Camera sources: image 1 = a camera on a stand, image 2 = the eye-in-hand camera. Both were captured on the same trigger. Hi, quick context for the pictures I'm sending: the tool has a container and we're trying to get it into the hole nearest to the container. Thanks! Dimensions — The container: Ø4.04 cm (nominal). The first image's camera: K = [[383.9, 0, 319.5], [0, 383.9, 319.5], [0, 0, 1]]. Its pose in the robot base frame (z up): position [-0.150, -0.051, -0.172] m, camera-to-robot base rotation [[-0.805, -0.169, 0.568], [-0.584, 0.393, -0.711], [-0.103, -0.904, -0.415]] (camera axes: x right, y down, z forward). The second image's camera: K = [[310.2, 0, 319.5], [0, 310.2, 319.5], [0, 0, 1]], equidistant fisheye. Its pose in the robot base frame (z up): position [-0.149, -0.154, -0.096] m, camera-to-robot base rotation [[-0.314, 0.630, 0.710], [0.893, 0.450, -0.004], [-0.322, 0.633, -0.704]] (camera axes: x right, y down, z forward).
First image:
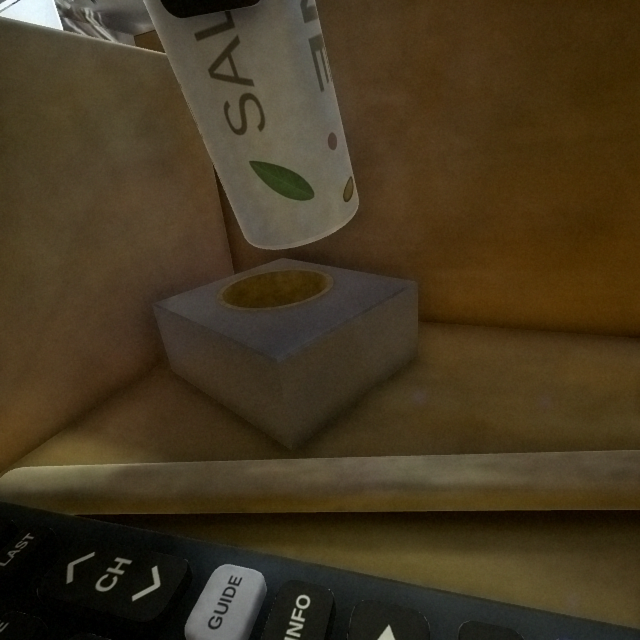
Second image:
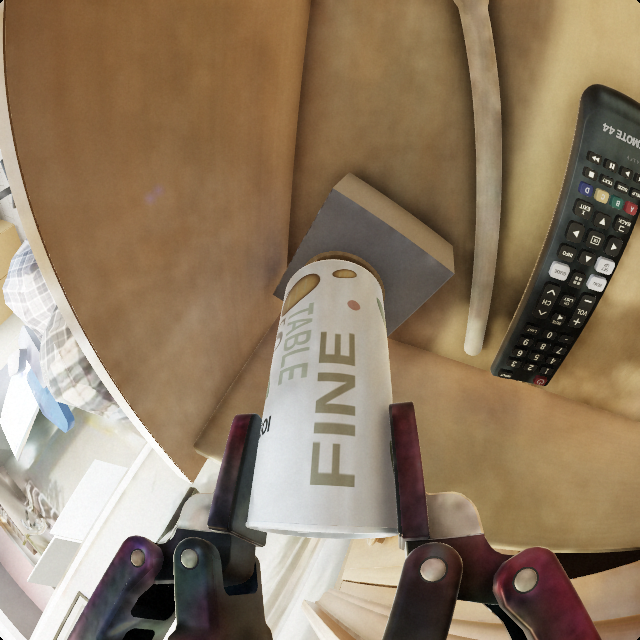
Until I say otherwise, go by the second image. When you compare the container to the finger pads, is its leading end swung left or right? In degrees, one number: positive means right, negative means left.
1
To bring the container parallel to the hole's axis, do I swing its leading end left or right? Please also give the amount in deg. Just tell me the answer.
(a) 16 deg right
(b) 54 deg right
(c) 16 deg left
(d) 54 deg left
a
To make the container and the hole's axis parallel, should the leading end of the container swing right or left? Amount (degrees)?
Right, 16 deg
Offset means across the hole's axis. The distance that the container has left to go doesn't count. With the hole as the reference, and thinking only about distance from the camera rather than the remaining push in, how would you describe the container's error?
Closer to the camera than the target
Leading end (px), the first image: (302, 220)
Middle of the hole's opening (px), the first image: (275, 286)
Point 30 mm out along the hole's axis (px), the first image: (262, 207)
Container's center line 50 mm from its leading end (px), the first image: (246, 48)
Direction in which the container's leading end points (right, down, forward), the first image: [0.27, 0.76, 0.60]
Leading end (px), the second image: (333, 295)
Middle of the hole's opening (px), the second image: (341, 290)
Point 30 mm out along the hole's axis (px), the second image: (323, 328)
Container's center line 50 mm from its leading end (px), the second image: (329, 403)
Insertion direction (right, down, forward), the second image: [0.32, -0.63, 0.70]
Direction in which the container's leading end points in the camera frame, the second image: [0.06, -0.74, 0.68]
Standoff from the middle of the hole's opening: 25 mm
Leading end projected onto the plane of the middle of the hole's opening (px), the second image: (348, 265)
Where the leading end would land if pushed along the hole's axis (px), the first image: (310, 289)
